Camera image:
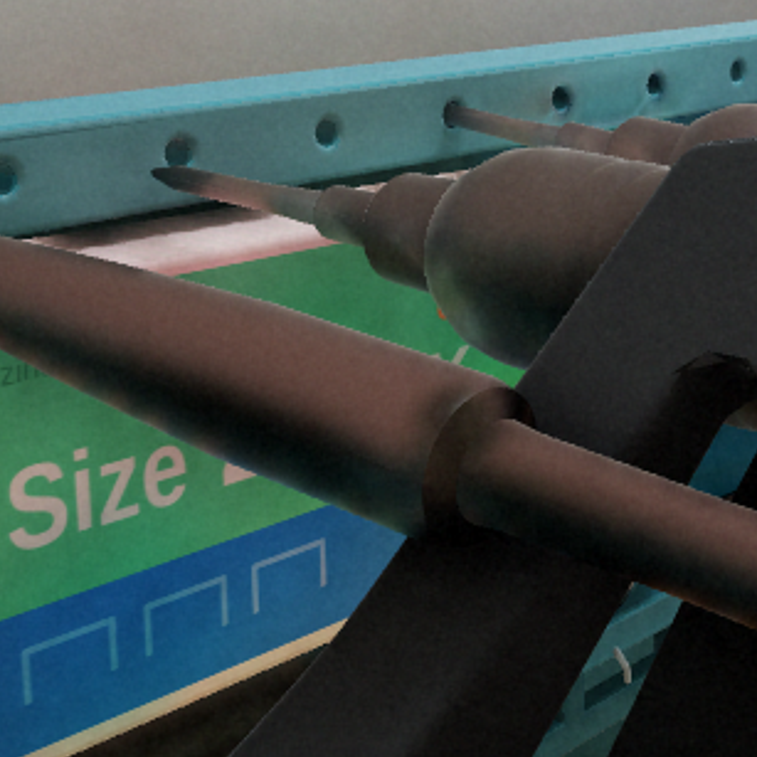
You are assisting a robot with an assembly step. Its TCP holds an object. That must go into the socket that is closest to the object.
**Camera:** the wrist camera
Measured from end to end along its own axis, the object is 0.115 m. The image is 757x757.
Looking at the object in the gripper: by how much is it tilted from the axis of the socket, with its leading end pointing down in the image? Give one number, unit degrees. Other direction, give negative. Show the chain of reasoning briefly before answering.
Leading end at [154, 172]
30 mm back along its center line: [424, 232]
If it were straight, that would be at [427, 222]
The difference has a component of 10.0 px down in the image
At about 14.57 px/mm, that's 10.0 / 14.57 = 0.7 mm
Its tail end leans asin(0.7 / 30) = 1° that way, so its leading end points up in the image
So: -1
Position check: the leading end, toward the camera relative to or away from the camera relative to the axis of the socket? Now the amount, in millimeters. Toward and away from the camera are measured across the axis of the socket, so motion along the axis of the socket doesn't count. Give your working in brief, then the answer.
Leading end at [154, 172], socket at [180, 154]
Gap along the axis ≈ 1.3 mm
Pushed straight in, it lands at [144, 170]
Its miss has a component of 32.8 px toward the camera
Scale that way ≈ 10.93 px/mm
Offset = 32.8 / 10.93 = 3.0 mm
So: Toward, 3.0 mm
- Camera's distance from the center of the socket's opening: 14.7 cm
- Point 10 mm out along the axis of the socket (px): [263, 168]
